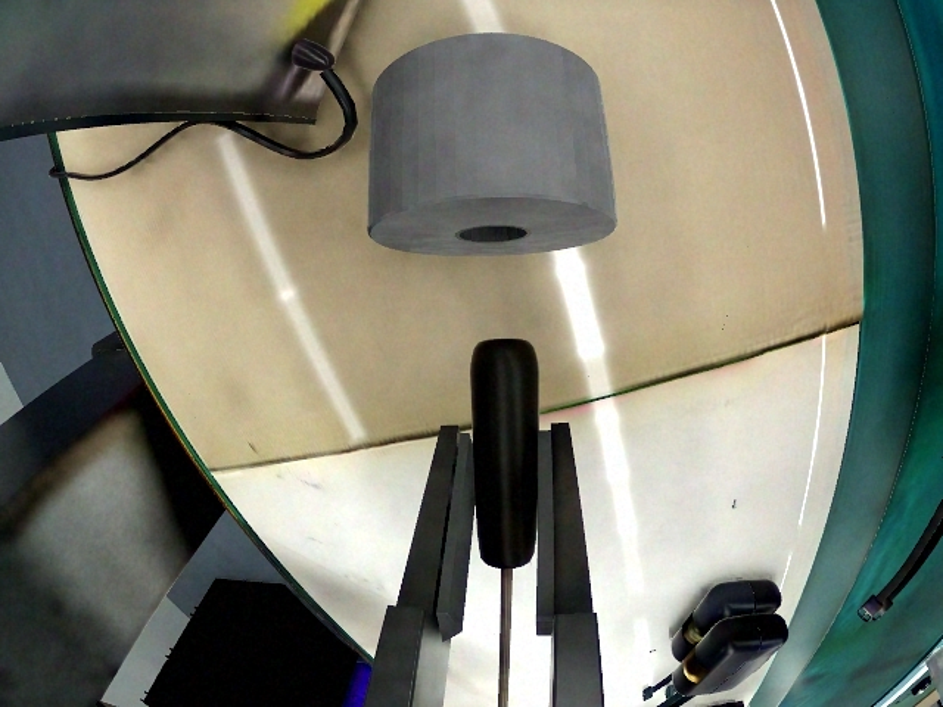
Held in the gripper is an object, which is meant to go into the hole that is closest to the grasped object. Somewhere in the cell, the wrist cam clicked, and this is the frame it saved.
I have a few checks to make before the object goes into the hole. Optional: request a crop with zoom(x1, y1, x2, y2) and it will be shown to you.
zoom(180, 80, 670, 570)
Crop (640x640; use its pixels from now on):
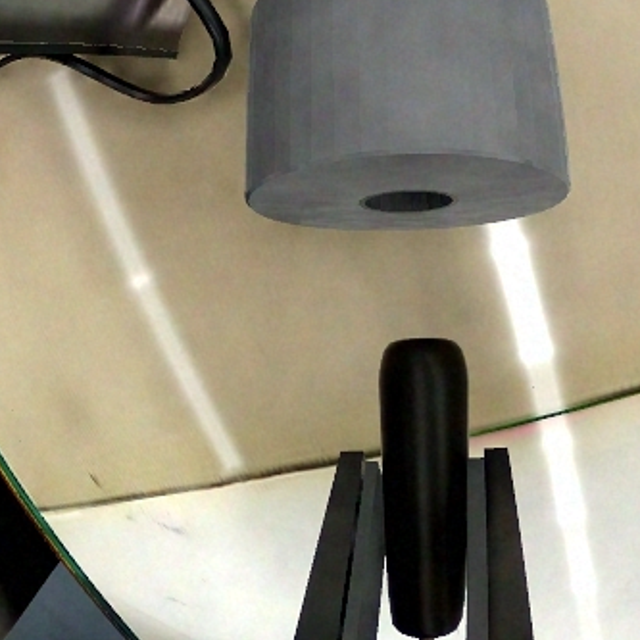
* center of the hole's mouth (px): (408, 202)
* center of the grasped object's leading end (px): (422, 339)
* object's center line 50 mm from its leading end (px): (426, 612)
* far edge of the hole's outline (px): (409, 211)
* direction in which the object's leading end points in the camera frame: [-0.02, -1.00, 0.04]
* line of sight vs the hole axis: 77°
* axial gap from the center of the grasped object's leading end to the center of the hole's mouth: 25.7 mm
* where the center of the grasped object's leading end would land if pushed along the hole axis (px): (416, 195)
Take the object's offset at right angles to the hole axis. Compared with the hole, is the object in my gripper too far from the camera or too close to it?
It's too close to the camera.
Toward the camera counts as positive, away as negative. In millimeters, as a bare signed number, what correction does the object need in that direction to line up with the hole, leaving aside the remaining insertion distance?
-5.3
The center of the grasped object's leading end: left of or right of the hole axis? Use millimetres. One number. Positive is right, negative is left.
1.5
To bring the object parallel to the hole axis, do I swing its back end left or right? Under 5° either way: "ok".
ok
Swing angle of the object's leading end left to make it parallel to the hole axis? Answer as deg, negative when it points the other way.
0
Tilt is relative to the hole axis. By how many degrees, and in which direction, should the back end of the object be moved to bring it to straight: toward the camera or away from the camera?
5°, away from the camera
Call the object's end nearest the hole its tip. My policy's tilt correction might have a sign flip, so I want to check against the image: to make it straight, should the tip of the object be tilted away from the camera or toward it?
The tip should be tilted toward the camera.
